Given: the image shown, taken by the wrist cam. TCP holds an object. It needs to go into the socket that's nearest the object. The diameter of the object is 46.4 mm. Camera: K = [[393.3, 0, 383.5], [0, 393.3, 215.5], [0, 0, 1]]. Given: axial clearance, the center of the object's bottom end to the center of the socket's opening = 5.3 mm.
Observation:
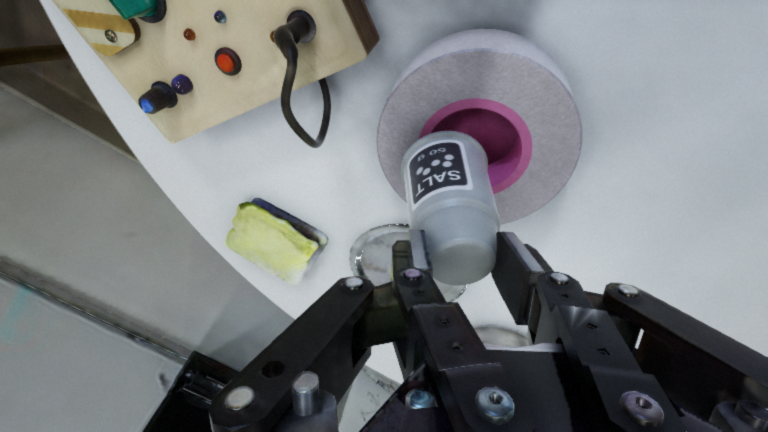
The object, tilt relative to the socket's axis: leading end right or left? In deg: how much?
left, 11°
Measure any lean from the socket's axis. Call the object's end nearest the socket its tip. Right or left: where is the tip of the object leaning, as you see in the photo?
left
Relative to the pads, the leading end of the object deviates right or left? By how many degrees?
0°
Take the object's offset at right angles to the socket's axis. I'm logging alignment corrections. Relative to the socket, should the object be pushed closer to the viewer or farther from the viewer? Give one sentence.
It should be pushed closer to the viewer.
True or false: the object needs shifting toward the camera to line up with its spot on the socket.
True
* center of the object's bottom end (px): (443, 167)
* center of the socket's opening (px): (472, 152)
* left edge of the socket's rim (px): (426, 147)
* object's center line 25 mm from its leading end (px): (448, 196)
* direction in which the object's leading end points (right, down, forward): [0.01, -0.66, 0.75]
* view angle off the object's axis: 35°
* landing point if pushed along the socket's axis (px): (444, 162)
